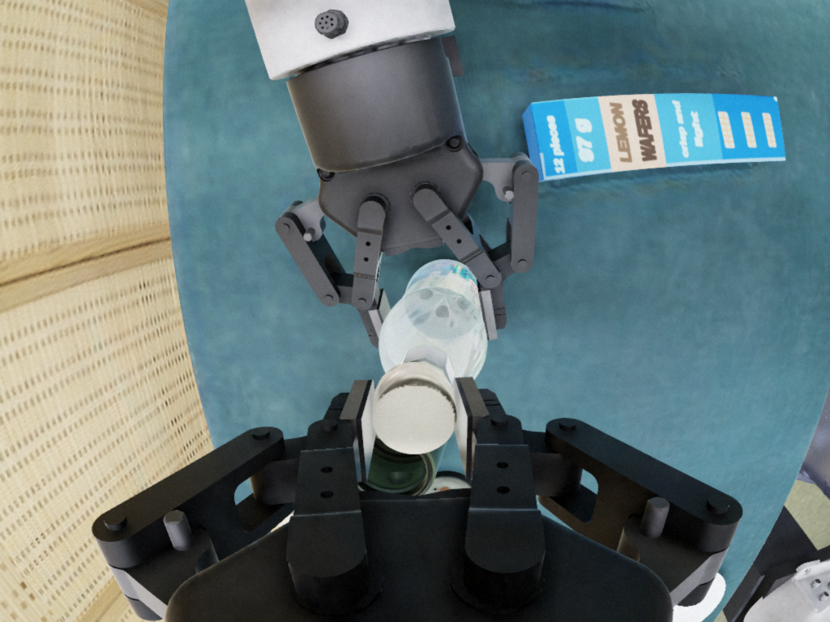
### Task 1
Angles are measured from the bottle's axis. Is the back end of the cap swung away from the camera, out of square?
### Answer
No
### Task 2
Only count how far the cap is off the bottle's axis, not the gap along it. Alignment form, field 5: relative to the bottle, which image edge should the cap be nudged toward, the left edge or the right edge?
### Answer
Right edge
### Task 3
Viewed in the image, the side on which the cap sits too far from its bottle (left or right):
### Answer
Left
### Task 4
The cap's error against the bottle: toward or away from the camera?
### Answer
Toward
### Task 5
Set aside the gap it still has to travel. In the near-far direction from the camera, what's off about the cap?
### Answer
It's too near the camera.
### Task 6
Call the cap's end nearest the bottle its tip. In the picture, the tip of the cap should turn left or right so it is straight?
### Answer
right
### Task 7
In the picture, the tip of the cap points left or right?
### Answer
left
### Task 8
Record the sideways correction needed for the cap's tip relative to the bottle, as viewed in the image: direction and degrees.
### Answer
Right, 8°
